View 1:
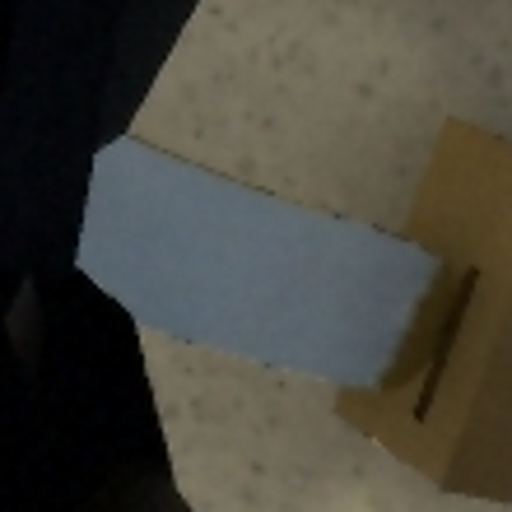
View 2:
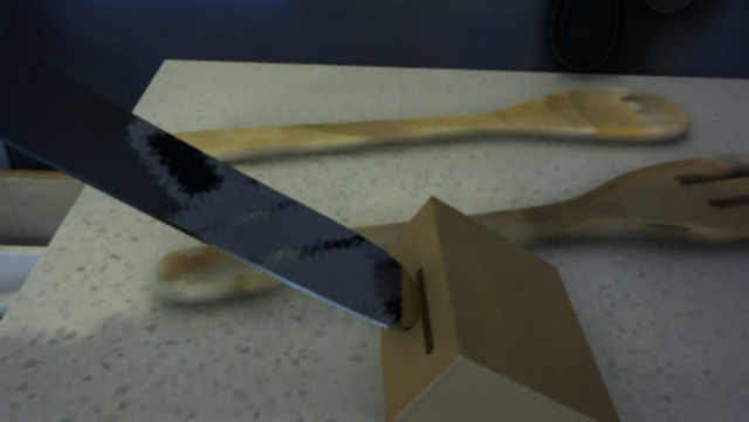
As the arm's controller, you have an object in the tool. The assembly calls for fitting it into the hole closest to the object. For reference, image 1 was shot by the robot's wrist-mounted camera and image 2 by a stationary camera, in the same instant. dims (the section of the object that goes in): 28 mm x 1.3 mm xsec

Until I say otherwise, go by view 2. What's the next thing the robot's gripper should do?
Twist the object 3° anticlockwise, as seen from its rear end. Shift the object 1.7 mm nearer to the camera. Then slide it straight in.
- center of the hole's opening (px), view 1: (446, 342)
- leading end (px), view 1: (446, 332)
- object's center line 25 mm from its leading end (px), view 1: (357, 306)
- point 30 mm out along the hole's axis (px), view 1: (339, 312)
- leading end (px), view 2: (421, 304)
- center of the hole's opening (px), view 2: (423, 308)
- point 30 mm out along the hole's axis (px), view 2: (317, 254)
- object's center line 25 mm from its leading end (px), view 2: (333, 261)
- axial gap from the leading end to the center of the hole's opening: 0.2 mm
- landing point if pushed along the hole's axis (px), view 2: (422, 304)
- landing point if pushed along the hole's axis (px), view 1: (447, 332)

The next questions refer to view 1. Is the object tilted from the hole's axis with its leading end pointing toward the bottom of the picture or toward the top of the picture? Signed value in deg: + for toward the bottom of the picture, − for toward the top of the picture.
0

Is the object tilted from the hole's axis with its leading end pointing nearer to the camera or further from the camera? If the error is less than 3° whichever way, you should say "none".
none
